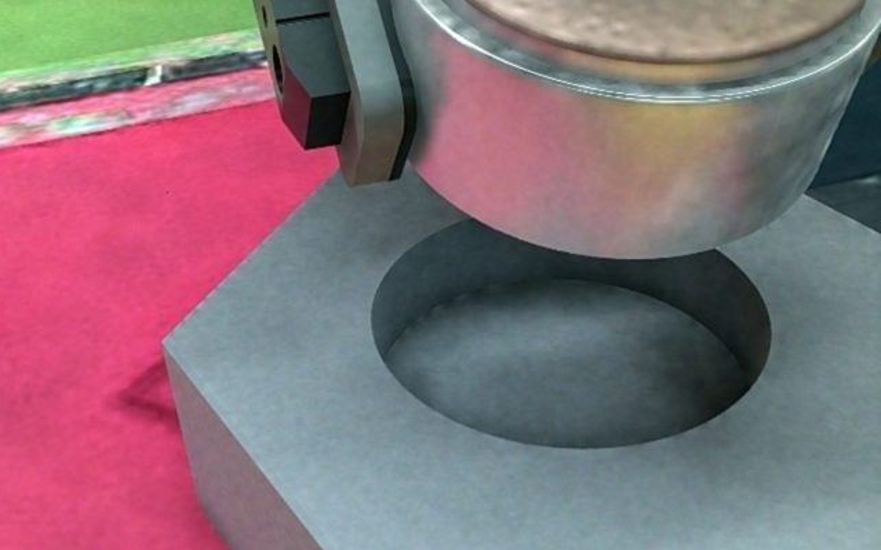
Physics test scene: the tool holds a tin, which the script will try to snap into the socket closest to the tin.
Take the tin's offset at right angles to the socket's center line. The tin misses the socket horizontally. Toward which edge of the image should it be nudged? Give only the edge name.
left
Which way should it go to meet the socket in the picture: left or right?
Left
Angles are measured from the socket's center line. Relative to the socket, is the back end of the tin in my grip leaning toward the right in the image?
Yes
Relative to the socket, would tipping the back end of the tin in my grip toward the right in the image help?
No
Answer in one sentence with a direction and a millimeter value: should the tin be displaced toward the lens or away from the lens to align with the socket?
It should be displaced 4.2 mm away from the lens.
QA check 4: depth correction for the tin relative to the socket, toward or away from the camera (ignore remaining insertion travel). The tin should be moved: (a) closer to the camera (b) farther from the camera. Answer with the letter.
b
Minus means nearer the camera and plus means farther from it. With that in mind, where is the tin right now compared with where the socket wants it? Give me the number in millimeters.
-4.2 mm
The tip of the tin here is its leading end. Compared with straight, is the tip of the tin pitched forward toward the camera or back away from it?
The tip is pitched back away from the camera.
